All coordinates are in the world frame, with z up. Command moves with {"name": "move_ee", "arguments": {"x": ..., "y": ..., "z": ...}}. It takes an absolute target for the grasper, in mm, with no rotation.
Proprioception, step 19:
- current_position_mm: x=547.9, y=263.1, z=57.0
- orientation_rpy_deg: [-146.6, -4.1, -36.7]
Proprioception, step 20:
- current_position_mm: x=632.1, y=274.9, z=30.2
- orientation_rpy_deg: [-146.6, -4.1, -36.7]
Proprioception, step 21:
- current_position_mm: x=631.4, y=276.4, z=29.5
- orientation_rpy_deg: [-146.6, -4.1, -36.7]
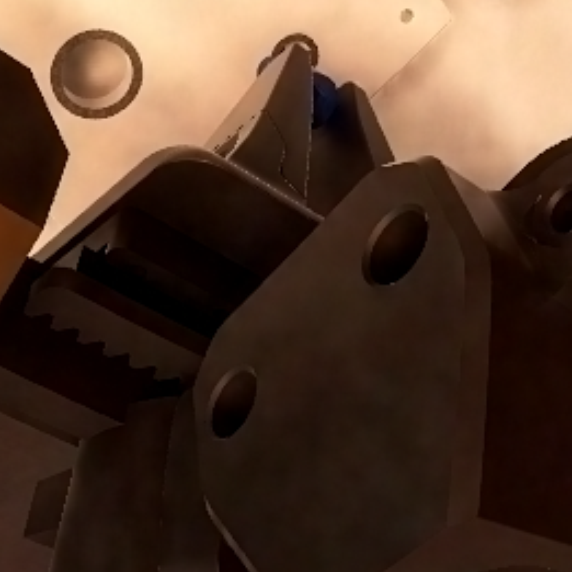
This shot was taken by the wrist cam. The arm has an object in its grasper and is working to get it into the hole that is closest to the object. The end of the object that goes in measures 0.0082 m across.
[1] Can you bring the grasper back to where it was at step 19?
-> {"name": "move_ee", "arguments": {"x": 547.9, "y": 263.1, "z": 57.0}}
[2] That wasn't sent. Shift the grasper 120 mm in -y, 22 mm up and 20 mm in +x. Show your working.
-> Now at x=631.4, y=276.4, z=29.5
Move by x=20.0, y=-120.0, z=22.0
x: 631.4 + 20.0 = 651.4
y: 276.4 - 120.0 = 156.4
z: 29.5 + 22.0 = 51.5
Answer: {"name": "move_ee", "arguments": {"x": 651.4, "y": 156.4, "z": 51.5}}
